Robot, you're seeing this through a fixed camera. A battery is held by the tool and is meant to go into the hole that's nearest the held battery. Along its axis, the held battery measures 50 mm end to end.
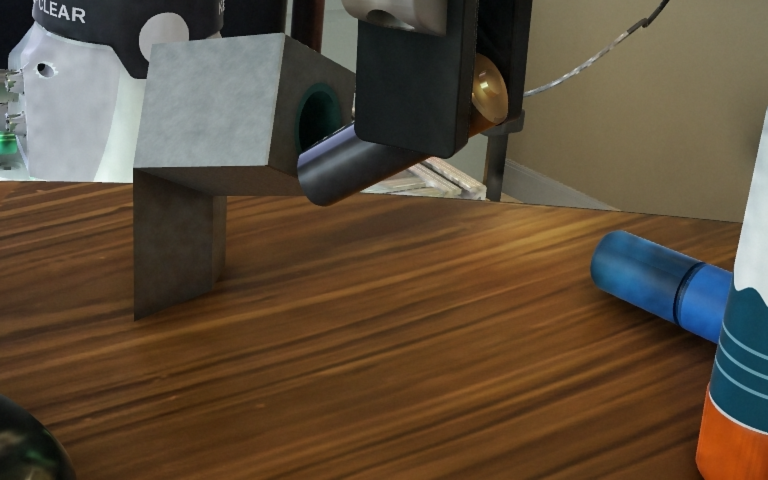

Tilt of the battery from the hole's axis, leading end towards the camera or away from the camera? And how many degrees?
away, 6°

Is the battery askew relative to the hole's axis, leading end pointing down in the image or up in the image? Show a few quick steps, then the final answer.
Leading end at (316, 178)
30 mm back along its center line: (418, 121)
If it were straight, that would be at (437, 176)
The difference has a component of 56.0 px up in the image
At about 4.99 px/mm, that's 56.0 / 4.99 = 11.2 mm
Its rear end leans asin(11.2 / 30) = 22° that way, so its leading end points down in the image
Answer: down

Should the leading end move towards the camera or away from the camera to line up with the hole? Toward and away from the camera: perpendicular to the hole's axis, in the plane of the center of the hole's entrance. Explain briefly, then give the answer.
Leading end at (316, 178), hole at (317, 126)
Gap along the axis ≈ 5.2 mm
Pushed straight in, it lands at (297, 178)
Its miss has a component of 22.2 px towards the camera
Scale that way ≈ 2.69 px/mm
Offset = 22.2 / 2.69 = 8.3 mm
Answer: away

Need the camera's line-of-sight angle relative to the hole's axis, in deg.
54°

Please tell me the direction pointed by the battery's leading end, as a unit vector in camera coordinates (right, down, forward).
[-0.71, 0.35, 0.61]

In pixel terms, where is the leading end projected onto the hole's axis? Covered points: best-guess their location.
(337, 125)
